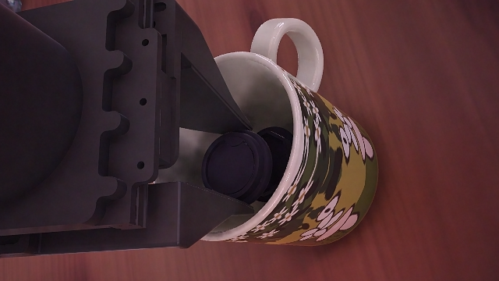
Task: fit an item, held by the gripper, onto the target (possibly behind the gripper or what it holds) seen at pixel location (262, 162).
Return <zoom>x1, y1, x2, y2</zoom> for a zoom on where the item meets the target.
<zoom>150, 70, 320, 240</zoom>
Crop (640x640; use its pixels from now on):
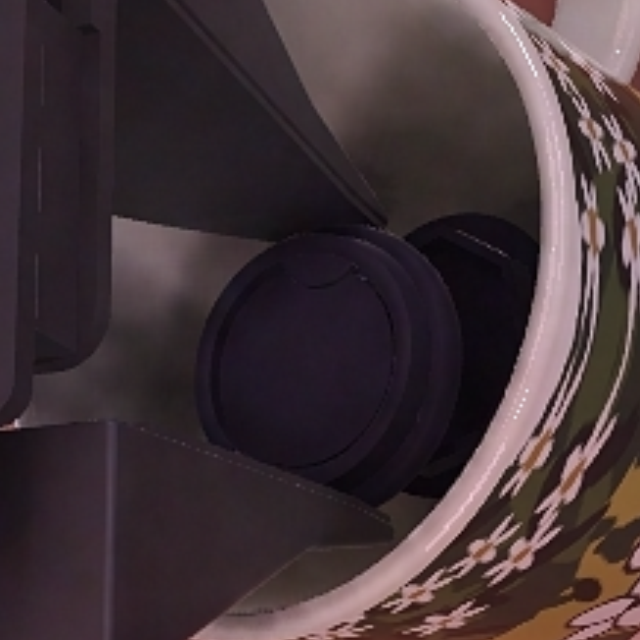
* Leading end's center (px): (332, 373)
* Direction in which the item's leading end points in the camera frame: [0.53, 0.24, 0.81]
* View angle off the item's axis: 35.8°
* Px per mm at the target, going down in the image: 8.3
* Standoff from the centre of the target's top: 10 mm
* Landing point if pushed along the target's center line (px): (384, 389)
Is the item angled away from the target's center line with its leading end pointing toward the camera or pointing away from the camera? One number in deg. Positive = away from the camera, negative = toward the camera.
5.6
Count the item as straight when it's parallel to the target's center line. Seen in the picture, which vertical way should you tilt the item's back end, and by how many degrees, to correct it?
Down, 1.9°
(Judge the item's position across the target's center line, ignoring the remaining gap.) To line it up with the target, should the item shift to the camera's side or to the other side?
the camera's side
